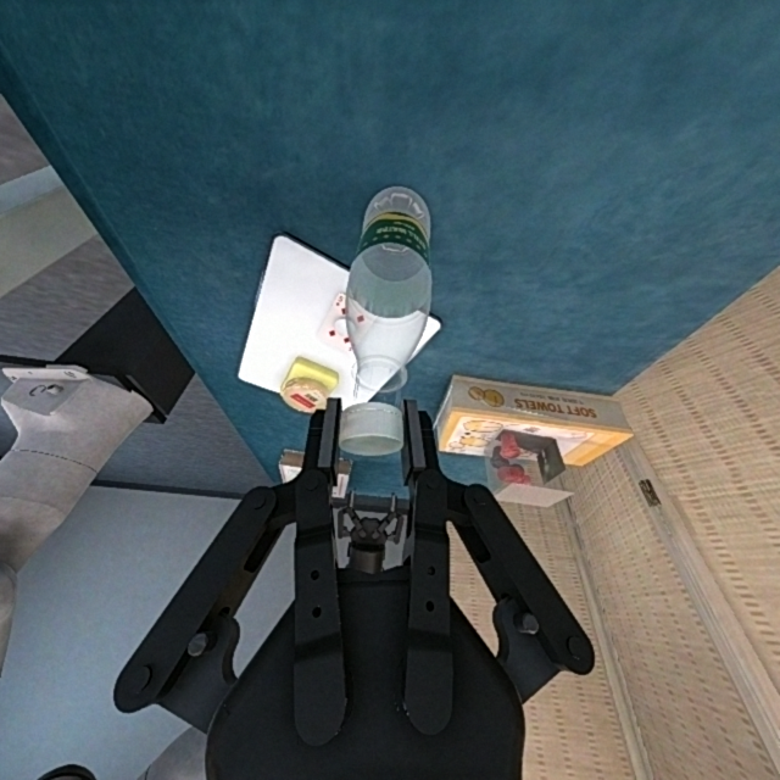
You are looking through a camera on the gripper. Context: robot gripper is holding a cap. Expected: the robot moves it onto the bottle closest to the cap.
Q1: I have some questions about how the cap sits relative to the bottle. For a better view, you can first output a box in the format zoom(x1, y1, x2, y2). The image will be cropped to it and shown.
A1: zoom(320, 340, 450, 470)
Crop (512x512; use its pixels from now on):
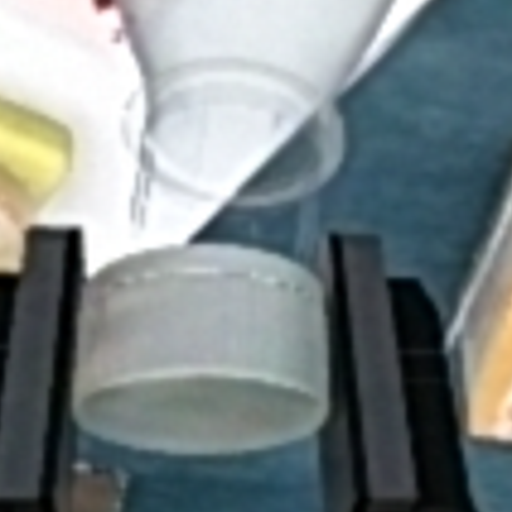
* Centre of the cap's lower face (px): (203,295)
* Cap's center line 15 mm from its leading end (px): (201,407)
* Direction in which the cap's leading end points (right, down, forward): [-0.02, -0.87, 0.48]
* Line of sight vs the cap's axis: 66 deg
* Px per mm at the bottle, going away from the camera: 4.3
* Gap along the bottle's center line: 7.4 mm
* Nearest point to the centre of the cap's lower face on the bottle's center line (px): (215,287)
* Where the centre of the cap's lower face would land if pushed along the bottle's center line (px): (209,248)
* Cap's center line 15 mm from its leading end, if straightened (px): (190,400)
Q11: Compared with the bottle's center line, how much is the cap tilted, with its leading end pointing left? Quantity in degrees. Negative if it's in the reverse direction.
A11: 6
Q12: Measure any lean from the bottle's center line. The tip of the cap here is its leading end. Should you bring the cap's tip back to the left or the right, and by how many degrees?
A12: The right, 6°
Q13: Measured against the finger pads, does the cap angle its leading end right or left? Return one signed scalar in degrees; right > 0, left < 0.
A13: 1
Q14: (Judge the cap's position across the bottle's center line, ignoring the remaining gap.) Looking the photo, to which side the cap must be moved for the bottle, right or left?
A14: Right
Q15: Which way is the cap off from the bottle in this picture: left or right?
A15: left
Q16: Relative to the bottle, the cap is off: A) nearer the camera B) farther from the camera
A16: B
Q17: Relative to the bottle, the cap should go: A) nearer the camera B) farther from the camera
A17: A
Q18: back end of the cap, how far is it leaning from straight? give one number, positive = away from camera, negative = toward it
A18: +8°
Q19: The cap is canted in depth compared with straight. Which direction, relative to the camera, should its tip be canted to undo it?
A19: Away from the camera
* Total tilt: 10 deg
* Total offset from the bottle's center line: 2.7 mm
